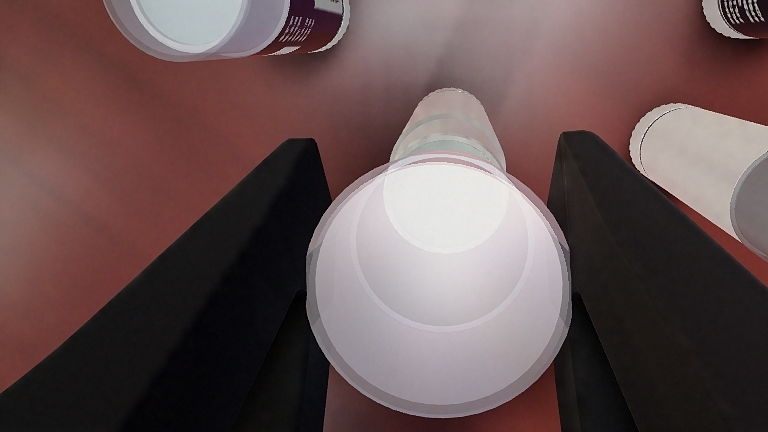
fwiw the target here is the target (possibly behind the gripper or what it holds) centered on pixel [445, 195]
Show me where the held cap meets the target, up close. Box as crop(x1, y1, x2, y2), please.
crop(120, 2, 550, 432)
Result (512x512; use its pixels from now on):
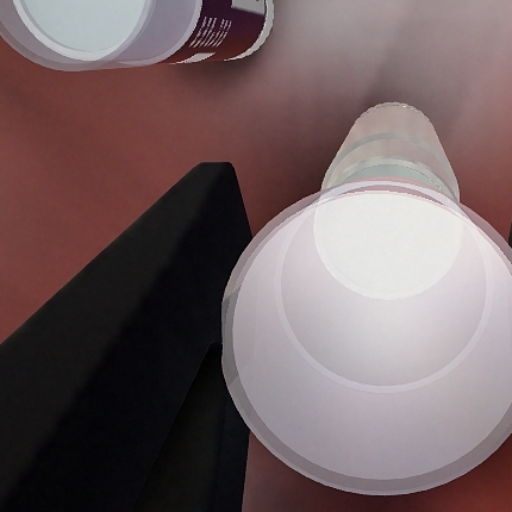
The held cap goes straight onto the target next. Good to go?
Not yet. Swing the held cap's back end 9.3 deg toward the bottom of the picture, pivoting on its leading end. Then guide it straight on.
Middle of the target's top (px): (387, 230)
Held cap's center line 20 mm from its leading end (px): (377, 330)
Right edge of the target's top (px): (463, 232)
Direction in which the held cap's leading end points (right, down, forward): [0.12, -0.13, 0.98]
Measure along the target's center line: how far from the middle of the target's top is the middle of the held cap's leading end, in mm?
Can't tell exactly when looking along the axis: about 22 to 33 mm. A side view would settle it.
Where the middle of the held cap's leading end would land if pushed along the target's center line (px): (385, 228)
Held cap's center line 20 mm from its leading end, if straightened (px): (376, 366)
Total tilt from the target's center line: 9.3 deg
